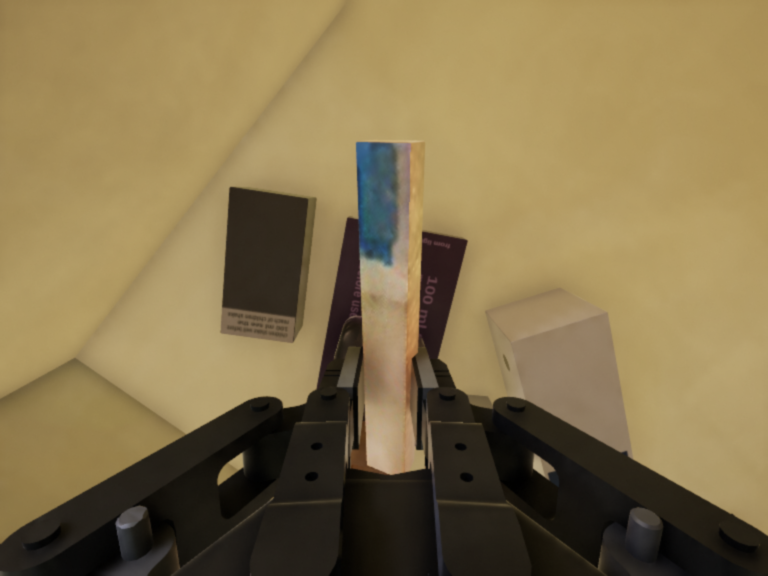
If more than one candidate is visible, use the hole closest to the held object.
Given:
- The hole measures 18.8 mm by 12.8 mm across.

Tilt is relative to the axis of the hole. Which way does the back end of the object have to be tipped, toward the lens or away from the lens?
Away from the lens
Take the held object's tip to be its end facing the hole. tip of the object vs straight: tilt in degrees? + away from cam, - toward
+13°
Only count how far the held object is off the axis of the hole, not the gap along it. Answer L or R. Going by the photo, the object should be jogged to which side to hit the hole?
L
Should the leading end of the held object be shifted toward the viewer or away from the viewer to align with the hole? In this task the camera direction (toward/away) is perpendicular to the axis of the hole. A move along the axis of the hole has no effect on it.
Toward
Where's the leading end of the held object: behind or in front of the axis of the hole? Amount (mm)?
Behind, 8 mm
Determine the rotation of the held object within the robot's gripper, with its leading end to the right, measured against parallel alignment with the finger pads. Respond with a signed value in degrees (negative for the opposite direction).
0
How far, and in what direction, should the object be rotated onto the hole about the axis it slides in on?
26 degrees counterclockwise
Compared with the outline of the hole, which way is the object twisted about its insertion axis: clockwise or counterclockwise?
It's twisted clockwise.
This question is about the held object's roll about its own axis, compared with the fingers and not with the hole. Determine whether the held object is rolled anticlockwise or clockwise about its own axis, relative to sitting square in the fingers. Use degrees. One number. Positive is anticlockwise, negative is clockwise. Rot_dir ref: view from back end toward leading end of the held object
-26
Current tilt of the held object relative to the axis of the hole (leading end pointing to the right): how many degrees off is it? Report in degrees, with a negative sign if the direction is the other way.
13
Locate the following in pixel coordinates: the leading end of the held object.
(390, 462)
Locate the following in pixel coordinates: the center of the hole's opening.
(371, 479)
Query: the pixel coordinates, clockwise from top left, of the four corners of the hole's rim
(351, 464), (392, 472), (393, 495), (349, 486)
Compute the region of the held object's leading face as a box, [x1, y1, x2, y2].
[366, 446, 414, 481]
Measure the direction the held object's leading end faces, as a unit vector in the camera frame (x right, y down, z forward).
[0.00, 0.92, 0.40]
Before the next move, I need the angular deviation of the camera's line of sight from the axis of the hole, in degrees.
50 degrees
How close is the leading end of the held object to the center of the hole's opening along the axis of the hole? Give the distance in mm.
5 mm
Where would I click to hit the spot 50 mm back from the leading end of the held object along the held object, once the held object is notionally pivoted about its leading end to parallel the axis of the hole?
(423, 362)
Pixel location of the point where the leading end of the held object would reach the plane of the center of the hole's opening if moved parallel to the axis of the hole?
(387, 472)
